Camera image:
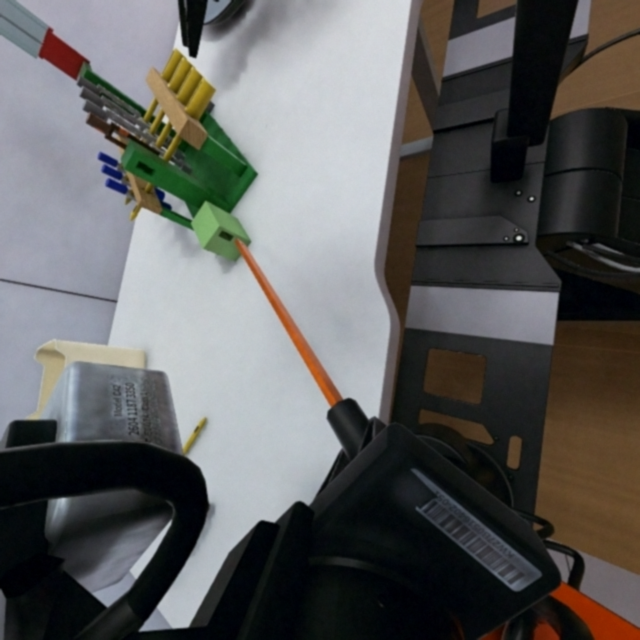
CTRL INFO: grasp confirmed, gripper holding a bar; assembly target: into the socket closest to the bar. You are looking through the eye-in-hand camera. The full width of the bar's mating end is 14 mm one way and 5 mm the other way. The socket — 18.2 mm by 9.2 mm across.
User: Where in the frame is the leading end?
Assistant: (237, 239)

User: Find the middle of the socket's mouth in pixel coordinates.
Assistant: (226, 236)

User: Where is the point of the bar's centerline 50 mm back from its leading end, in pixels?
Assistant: (248, 257)

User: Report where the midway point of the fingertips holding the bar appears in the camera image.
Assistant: (364, 433)

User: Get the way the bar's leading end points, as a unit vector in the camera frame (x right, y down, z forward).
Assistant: [-0.44, -0.60, 0.67]

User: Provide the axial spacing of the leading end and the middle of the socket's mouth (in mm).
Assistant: 14.7 mm

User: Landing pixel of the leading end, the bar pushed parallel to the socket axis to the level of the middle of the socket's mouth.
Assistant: (233, 232)

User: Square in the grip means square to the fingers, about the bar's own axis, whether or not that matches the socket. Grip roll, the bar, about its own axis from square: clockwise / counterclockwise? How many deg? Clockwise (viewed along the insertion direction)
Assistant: Clockwise, 9°

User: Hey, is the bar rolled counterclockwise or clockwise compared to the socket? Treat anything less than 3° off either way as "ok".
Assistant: Clockwise

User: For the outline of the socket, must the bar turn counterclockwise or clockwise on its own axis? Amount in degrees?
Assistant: Counterclockwise, 8°

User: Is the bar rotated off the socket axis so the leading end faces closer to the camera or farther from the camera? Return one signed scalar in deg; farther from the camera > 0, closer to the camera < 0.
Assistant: 14

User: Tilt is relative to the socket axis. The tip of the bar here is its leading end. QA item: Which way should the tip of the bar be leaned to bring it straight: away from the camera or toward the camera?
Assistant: The tip should be leaned 14° toward the camera.

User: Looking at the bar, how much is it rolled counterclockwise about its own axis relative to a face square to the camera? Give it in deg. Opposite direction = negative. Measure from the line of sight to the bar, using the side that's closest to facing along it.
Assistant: 21
